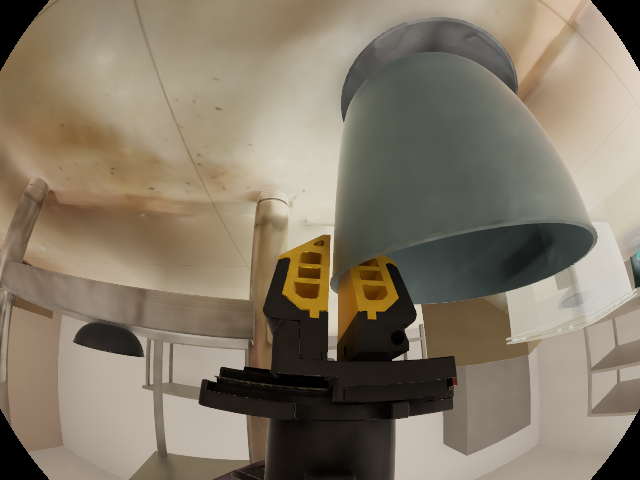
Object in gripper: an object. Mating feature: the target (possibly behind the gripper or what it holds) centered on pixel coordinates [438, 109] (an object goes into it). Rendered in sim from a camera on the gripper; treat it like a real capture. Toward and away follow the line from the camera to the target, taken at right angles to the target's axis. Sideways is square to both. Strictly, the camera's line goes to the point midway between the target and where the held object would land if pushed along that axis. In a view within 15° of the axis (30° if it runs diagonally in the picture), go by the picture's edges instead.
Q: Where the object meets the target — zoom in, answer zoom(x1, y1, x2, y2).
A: zoom(190, 0, 580, 390)
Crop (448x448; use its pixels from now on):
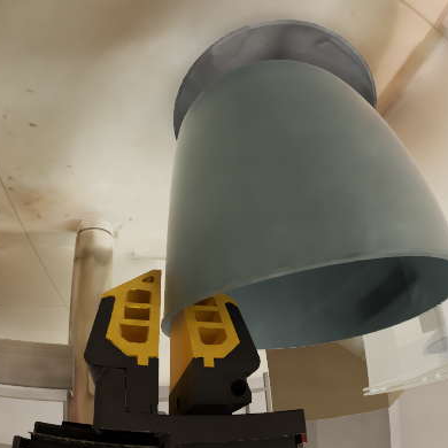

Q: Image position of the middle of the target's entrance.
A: (284, 125)

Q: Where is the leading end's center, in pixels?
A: (274, 143)

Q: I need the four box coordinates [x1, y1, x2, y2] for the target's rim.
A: [178, 24, 373, 194]

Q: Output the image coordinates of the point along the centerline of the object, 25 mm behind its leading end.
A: (282, 165)

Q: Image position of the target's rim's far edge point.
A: (312, 183)

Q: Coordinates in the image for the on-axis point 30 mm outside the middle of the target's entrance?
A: (298, 149)

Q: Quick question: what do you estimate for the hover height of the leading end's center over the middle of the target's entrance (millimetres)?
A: 7.7

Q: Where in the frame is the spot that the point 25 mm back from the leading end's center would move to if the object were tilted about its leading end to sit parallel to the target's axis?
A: (285, 164)

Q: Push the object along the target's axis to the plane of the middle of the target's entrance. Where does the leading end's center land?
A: (271, 138)

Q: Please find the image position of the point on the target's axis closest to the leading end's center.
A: (288, 131)

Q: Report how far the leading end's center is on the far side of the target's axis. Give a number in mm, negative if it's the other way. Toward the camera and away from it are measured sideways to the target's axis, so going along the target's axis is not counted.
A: +6.1

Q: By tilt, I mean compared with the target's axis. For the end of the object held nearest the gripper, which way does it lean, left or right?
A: left

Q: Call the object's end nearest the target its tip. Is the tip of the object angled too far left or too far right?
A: Too far right
